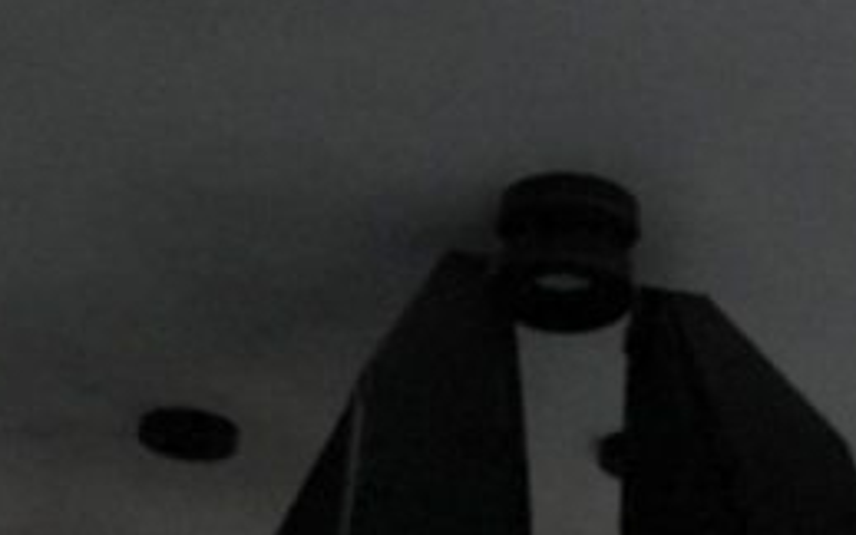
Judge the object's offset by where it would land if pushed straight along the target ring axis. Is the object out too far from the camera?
Yes
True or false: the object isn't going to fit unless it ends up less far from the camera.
True
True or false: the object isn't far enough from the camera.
False
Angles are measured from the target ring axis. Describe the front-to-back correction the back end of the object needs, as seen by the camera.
Leaning away from the camera
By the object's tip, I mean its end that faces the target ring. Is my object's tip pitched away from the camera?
Yes.
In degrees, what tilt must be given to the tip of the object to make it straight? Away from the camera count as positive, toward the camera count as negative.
-7°
